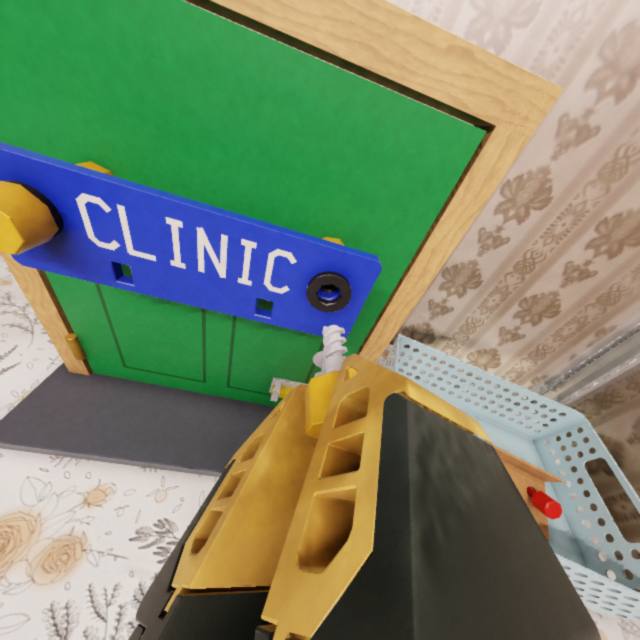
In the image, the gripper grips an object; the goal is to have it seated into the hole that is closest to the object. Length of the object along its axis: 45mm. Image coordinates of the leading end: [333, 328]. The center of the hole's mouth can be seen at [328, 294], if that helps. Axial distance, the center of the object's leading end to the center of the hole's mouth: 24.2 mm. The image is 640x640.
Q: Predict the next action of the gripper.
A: Swing the object's rear end 4 degrees to the left and 10 degrees nearer to the camera, pivoting on its leading end. Shift the object 0.002 m to the left and 0.002 m nearer to the camera. Then push it straight in.
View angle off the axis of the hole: 34 degrees
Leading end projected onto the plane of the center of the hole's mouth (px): [333, 298]
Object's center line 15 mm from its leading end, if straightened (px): [333, 352]
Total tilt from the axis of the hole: 11 degrees
